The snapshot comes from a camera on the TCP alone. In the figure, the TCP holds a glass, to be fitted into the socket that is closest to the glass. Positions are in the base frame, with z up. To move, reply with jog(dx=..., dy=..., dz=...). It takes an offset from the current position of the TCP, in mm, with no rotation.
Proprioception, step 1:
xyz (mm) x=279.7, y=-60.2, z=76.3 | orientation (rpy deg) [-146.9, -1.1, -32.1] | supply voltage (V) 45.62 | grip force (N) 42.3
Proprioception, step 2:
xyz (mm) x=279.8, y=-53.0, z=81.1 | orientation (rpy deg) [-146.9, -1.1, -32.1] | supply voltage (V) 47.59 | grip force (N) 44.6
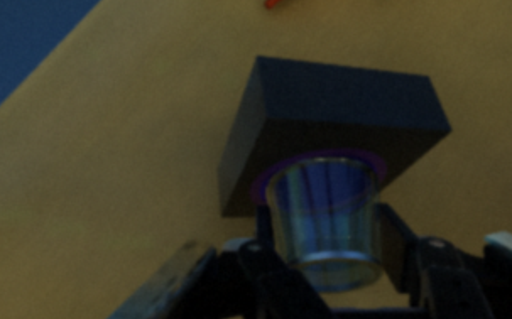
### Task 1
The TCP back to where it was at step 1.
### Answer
jog(dx=-0.1, dy=-7.2, dz=-4.8)
